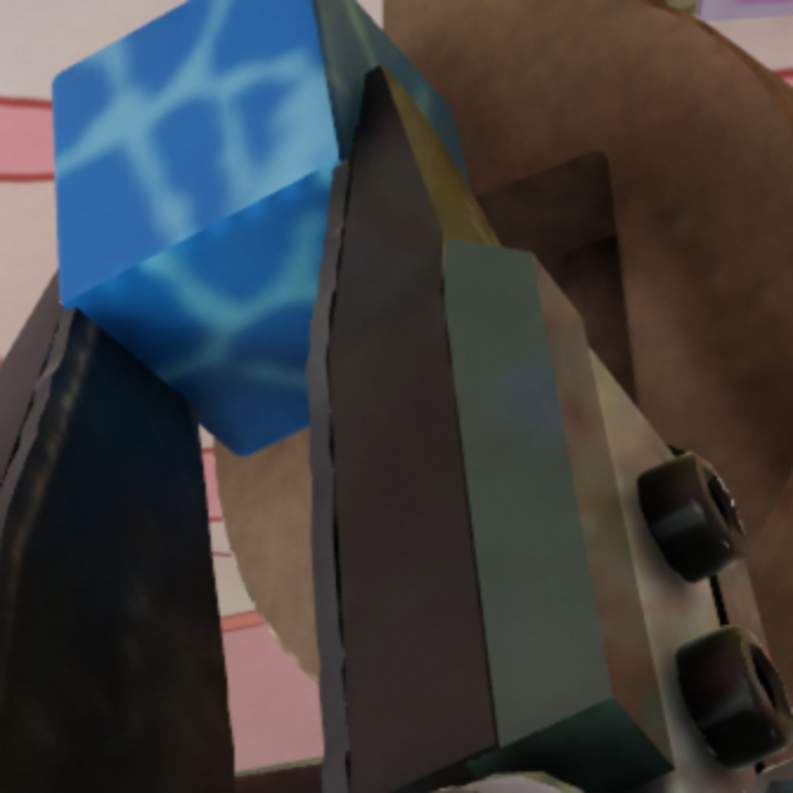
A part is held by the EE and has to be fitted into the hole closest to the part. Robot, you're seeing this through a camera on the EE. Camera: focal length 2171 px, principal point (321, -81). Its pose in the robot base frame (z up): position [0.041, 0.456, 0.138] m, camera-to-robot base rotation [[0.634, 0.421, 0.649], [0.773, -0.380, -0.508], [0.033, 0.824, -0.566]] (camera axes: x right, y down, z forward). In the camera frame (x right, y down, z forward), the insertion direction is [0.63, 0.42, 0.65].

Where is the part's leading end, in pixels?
(352, 281)
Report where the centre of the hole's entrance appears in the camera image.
(491, 336)
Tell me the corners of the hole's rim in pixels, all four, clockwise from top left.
(361, 241), (606, 145), (643, 446), (375, 528)
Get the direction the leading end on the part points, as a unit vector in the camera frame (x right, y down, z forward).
[0.53, 0.61, 0.59]
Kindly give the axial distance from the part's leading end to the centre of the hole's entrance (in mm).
11 mm
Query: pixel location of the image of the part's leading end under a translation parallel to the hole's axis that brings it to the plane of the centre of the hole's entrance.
(453, 331)
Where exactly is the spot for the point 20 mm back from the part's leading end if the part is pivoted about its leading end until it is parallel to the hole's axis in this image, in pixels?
(144, 177)
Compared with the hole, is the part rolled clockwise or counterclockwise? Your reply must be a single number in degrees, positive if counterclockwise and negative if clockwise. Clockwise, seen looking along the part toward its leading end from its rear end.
+13
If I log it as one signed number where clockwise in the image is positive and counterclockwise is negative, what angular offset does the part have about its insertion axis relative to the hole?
-13°
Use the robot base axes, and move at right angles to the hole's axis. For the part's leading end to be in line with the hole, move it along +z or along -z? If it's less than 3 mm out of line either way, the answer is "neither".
neither
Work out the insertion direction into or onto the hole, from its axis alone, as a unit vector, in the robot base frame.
[1.00, 0.00, 0.00]
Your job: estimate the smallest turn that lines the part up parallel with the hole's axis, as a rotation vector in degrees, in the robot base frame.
[0, 11, 7]
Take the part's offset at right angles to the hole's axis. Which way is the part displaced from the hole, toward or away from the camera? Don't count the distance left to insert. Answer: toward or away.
away
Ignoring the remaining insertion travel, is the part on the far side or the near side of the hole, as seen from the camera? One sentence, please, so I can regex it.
It is on the far side.
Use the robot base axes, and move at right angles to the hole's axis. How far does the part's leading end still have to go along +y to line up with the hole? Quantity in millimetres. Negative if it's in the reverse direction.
+3
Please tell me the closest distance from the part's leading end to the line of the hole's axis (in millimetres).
3 mm
